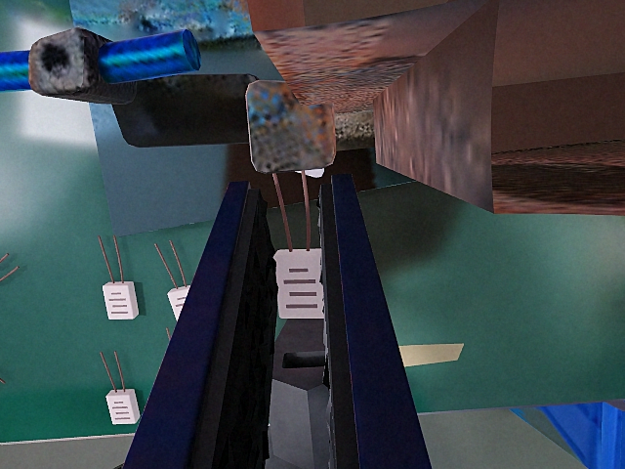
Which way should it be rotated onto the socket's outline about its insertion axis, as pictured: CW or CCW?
CCW

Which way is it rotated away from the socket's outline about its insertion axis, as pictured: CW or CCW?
CW

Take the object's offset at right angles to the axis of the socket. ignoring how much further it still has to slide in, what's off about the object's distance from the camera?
it's too close

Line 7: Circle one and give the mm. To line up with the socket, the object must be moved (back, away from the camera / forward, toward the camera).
Back, away from the camera, 2.1 mm

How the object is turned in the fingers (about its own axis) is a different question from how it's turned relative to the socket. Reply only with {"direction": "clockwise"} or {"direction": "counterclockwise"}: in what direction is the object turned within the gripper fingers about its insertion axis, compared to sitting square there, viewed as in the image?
{"direction": "clockwise"}
